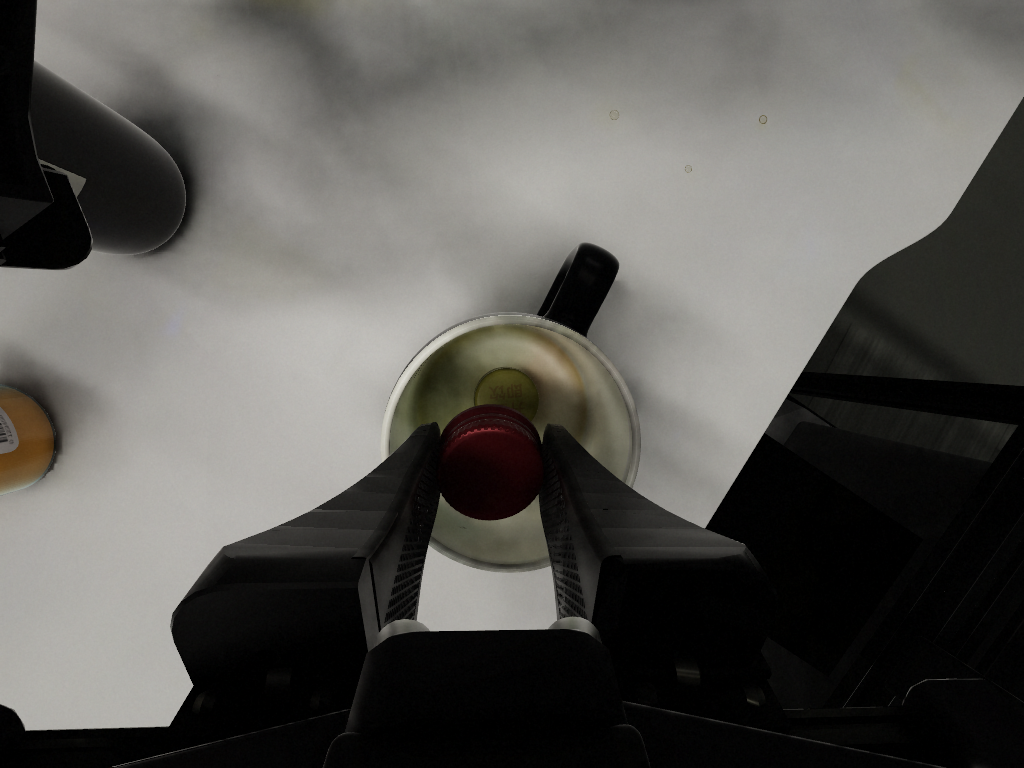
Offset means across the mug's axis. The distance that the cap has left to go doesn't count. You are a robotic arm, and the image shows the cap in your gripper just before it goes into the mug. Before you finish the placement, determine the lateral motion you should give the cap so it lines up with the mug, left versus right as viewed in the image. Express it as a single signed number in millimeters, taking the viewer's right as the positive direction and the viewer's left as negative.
+7.1 mm
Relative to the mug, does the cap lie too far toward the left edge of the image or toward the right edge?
It lies too far toward the left edge.
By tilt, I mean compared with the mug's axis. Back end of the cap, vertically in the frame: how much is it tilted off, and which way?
13.9°, down
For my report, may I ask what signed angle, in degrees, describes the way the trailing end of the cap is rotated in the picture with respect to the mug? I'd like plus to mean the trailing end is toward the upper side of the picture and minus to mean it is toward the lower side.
-13.9°
